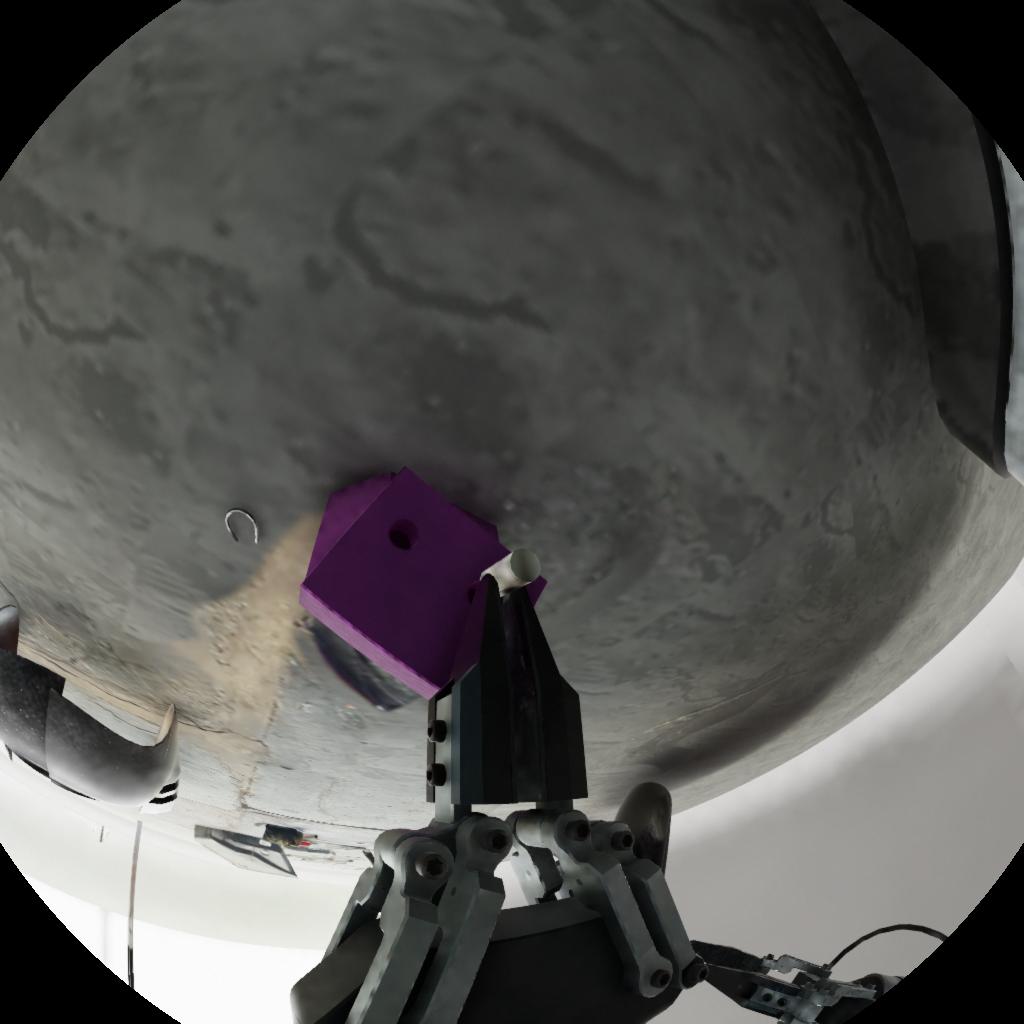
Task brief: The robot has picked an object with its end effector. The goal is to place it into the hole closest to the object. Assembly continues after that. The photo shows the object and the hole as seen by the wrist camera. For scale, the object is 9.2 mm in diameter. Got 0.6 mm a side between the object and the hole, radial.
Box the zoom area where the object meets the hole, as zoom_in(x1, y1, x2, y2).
zoom_in(430, 530, 550, 650)
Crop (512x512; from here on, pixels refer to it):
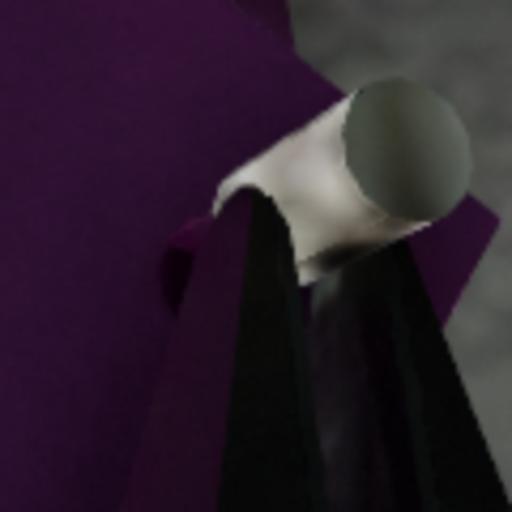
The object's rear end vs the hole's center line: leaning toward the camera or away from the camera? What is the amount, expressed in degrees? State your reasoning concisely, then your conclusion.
If it were straight, the object would be seen about 30° from end-on
It's seen about 31° from end-on
Its rear end leans 31 - 30 = 1° away from the camera, so its leading end points toward the camera
Answer: 1° away
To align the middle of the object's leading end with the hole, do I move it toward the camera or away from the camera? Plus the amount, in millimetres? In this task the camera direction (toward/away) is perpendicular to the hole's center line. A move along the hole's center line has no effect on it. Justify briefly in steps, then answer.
Leading end at (273, 225), hole at (222, 279)
Gap along the axis ≈ 16.5 mm
Pushed straight in, it lands at (177, 276)
Its miss has a component of 37.9 px toward the camera
Scale that way ≈ 11.75 px/mm
Offset = 37.9 / 11.75 = 3.2 mm
Answer: 3.2 mm away
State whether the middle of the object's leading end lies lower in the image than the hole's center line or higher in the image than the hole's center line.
Higher
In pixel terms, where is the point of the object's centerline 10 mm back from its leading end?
(345, 184)
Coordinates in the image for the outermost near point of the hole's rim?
(167, 307)
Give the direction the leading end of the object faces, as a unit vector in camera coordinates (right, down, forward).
[-0.49, 0.39, 0.78]
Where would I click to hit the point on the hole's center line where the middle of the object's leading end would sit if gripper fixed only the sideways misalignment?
(322, 229)
